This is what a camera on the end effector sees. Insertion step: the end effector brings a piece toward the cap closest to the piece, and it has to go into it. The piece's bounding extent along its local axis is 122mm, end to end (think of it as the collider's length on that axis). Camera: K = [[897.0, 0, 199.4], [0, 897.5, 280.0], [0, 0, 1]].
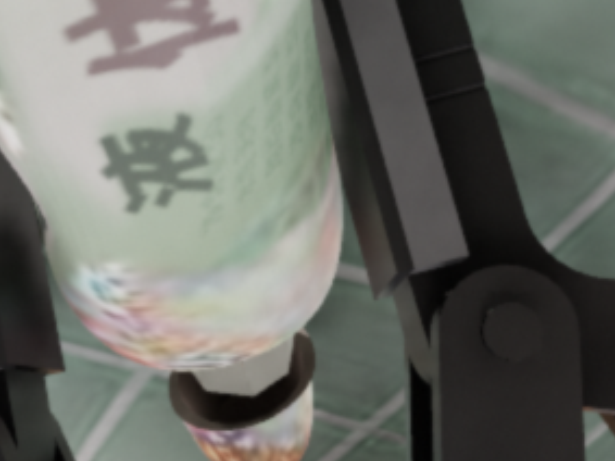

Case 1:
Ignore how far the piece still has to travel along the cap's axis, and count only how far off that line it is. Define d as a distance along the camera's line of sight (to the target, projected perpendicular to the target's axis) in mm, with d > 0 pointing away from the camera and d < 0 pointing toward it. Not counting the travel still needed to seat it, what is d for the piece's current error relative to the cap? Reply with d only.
2.4

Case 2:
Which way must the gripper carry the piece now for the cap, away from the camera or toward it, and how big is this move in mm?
Toward the camera, 2.4 mm.

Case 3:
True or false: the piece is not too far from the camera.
False

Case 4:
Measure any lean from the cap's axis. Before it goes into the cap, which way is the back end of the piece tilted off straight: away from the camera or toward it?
The back end is tilted 9° toward the camera.

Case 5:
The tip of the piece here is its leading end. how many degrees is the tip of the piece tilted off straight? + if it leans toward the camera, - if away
-9°

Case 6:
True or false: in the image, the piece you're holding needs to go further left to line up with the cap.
True

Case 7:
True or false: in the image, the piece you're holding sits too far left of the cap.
False
